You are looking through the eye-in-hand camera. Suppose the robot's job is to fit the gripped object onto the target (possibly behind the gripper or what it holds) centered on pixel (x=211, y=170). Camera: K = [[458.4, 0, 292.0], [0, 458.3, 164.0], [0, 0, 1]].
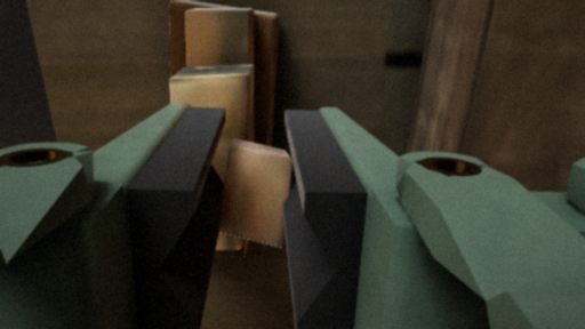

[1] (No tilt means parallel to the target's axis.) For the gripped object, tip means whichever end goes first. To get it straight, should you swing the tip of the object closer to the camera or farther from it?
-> closer
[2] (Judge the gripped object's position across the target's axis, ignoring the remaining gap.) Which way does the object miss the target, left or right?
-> right
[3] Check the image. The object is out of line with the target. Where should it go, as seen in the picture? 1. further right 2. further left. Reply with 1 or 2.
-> 2
